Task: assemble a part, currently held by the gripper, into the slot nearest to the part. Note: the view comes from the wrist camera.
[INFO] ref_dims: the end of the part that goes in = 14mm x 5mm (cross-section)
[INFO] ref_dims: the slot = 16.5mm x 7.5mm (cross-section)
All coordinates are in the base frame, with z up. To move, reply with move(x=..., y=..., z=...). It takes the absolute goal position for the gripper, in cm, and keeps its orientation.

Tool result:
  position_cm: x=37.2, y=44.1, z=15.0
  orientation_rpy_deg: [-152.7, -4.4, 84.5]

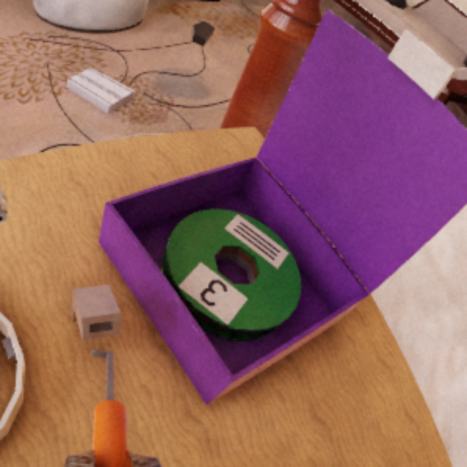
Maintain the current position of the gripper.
move(x=37.2, y=44.1, z=15.0)
